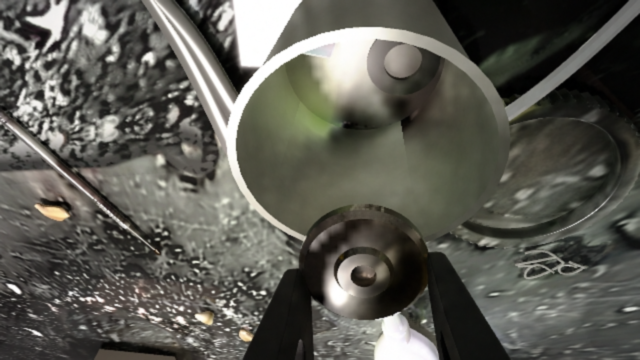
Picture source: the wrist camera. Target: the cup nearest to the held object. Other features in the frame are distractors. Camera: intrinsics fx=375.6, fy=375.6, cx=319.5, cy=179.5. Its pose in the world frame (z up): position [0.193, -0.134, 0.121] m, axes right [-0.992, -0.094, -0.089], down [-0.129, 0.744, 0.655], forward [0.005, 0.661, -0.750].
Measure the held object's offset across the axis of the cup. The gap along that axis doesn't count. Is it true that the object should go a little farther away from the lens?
No
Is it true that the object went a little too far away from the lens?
Yes
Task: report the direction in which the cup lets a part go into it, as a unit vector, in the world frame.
[0.00, 0.00, -1.00]
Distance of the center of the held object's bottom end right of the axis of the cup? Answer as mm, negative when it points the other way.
0.3
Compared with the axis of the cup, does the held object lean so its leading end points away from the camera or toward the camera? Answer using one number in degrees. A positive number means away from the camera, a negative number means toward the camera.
19
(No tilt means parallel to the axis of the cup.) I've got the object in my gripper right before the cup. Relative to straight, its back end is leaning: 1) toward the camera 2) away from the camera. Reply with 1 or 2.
1
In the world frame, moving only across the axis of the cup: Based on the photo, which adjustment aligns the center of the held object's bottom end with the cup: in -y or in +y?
-y
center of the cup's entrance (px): [362, 166]
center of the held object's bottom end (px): [363, 259]
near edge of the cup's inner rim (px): [362, 38]
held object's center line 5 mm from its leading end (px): [363, 271]
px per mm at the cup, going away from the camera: 3.6
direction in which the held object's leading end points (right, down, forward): [0.10, -0.37, 0.92]
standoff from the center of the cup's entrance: 7.0 mm
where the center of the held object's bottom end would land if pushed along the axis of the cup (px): [363, 237]
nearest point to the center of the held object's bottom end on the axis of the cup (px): [362, 188]
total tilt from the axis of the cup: 19°
